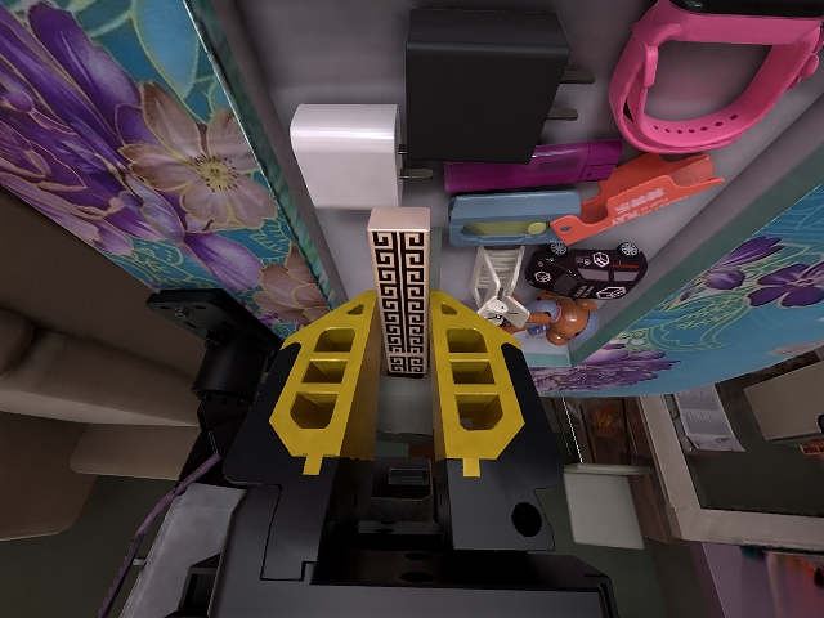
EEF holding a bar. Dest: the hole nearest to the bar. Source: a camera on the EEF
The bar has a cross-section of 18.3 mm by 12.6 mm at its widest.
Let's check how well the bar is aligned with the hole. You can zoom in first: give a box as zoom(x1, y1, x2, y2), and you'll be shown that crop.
zoom(310, 220, 490, 400)
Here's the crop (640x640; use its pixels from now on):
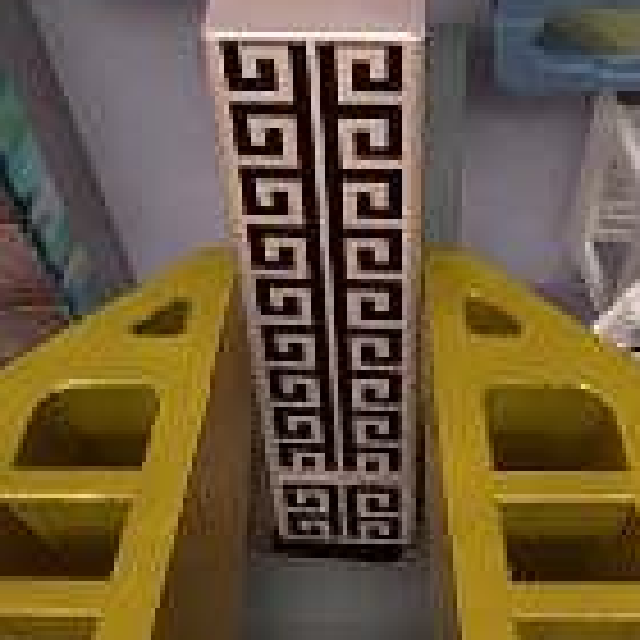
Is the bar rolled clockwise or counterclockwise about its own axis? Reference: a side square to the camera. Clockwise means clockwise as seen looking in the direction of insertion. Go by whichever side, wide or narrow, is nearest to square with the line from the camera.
clockwise
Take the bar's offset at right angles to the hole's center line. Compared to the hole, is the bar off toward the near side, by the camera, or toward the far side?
Toward the near side, 1.6 mm.
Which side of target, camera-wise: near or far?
Near.
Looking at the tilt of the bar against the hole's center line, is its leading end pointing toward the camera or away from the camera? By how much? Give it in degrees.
toward, 12°
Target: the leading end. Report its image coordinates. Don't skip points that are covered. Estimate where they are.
(347, 506)
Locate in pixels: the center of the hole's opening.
(331, 505)
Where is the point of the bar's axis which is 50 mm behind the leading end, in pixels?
(331, 247)
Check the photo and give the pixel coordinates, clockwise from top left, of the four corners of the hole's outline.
(264, 448), (410, 458), (403, 564), (250, 552)
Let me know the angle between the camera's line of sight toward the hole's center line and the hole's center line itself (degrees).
19°
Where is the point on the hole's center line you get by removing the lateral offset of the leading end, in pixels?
(330, 497)
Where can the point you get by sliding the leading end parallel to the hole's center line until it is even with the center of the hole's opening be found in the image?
(348, 514)
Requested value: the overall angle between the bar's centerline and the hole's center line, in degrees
12°
